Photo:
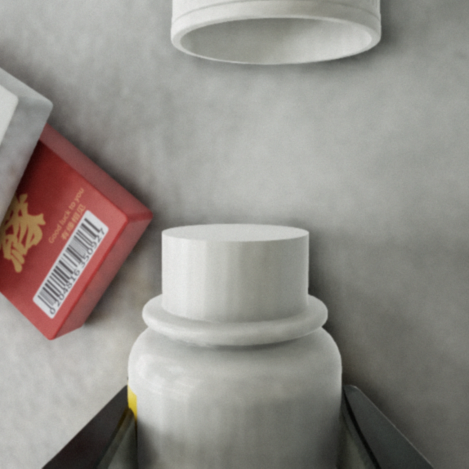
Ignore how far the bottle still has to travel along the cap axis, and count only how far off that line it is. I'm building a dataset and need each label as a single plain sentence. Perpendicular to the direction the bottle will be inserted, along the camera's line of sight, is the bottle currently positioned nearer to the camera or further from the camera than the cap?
It is positioned further from the camera.
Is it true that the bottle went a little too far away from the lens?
Yes
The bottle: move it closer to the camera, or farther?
Closer
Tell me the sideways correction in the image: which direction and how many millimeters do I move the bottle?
Right, 6 mm
